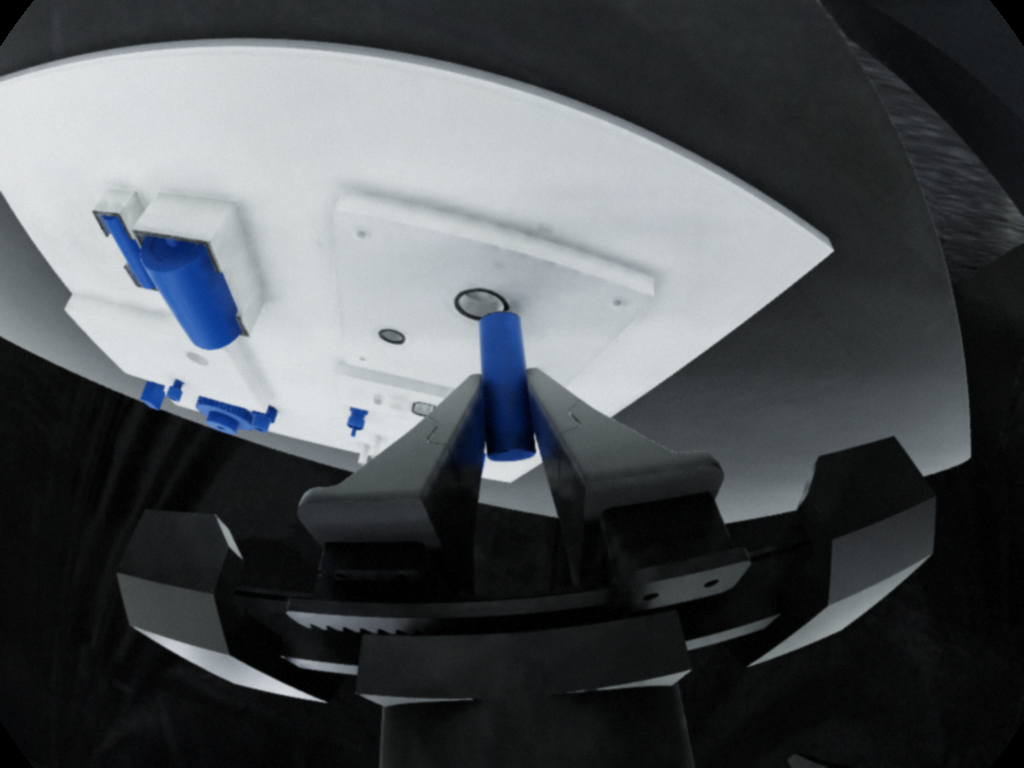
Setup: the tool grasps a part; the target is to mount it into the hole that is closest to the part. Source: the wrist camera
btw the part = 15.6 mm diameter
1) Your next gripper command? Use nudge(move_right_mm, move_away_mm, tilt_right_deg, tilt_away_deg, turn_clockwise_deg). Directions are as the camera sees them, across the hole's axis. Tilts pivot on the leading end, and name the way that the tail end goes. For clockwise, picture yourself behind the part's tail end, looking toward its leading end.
nudge(-7.6, 1.7, -11, -2, 0)
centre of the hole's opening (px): (481, 305)
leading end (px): (499, 321)
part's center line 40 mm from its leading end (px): (509, 429)
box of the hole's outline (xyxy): [458, 291, 503, 318]
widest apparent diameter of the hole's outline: 45 px
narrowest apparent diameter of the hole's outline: 27 px
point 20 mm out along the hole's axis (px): (473, 351)
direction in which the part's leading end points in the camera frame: [-0.09, -0.92, 0.38]
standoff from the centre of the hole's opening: 7 mm
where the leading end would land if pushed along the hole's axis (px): (501, 306)
